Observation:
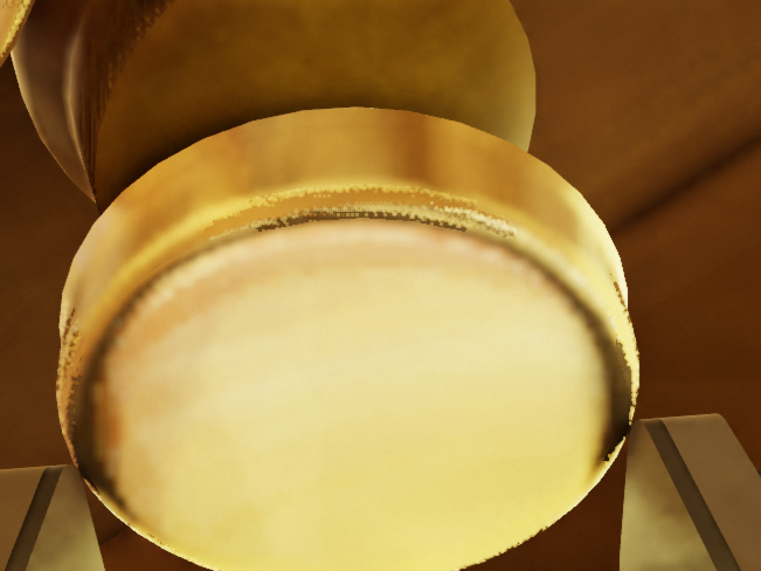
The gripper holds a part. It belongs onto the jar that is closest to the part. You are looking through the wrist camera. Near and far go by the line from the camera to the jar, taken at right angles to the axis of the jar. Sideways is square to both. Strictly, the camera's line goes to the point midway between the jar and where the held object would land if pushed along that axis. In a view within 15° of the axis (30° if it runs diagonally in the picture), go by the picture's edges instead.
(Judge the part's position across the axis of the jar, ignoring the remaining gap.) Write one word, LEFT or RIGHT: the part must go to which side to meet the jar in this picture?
RIGHT
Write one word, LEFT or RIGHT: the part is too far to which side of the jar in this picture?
LEFT
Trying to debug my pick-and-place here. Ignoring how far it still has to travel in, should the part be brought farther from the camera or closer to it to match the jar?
Closer
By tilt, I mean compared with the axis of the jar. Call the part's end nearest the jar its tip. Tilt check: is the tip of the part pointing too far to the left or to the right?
right
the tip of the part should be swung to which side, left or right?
left
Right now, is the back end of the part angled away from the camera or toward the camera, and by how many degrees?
Toward the camera, 6 degrees
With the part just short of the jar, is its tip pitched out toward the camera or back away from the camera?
Back away from the camera
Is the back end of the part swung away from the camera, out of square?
No
